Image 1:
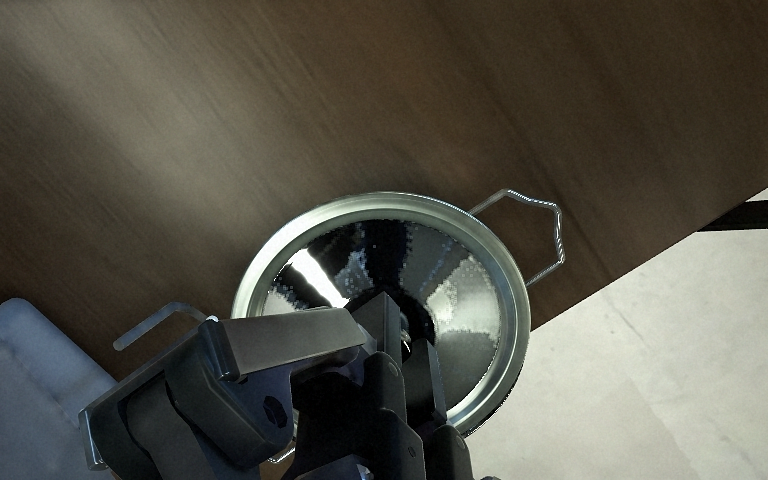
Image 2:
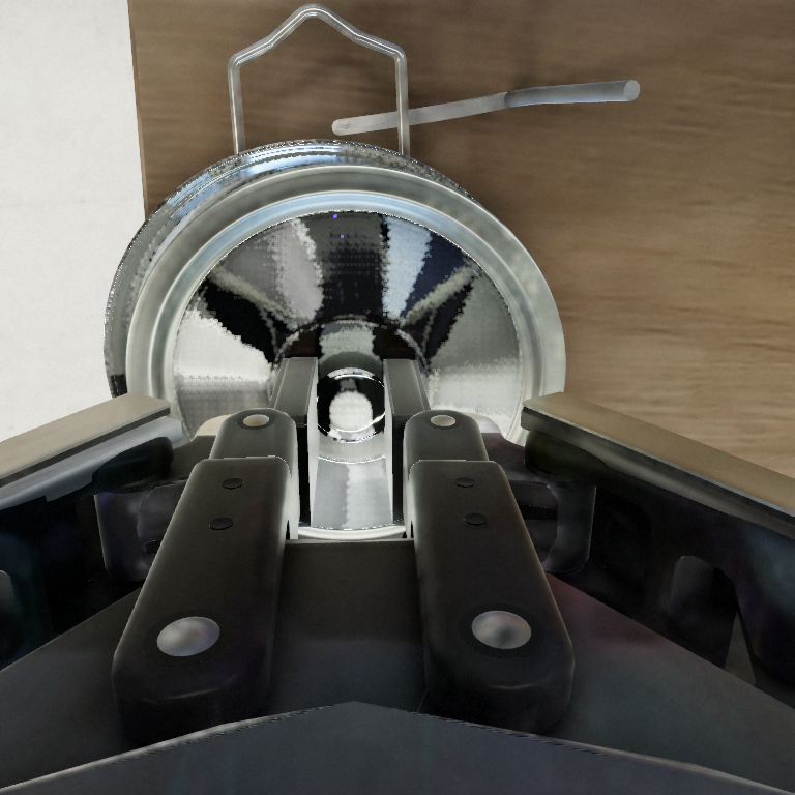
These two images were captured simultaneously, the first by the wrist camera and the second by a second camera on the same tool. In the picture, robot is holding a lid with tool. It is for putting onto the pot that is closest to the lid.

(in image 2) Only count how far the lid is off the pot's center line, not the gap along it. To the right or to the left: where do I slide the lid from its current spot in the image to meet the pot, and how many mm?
To the left, 5.3 mm
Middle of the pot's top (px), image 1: (382, 346)
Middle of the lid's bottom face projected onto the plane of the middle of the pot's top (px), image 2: (350, 384)
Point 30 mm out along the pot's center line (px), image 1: (387, 400)
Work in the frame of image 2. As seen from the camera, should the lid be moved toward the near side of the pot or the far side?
near
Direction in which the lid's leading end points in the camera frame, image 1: [-0.07, -0.37, 0.93]
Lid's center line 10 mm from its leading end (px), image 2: (350, 404)
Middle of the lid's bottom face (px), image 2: (350, 385)
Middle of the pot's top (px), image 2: (327, 369)
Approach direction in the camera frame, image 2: [-0.06, -0.41, 0.91]
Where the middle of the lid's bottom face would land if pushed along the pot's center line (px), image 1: (381, 330)
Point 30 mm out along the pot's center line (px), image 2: (323, 429)
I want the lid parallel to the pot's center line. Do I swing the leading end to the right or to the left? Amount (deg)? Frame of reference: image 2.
0°
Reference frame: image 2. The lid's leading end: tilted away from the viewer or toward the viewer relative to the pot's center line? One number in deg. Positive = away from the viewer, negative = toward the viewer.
-1
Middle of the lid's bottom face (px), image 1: (382, 331)
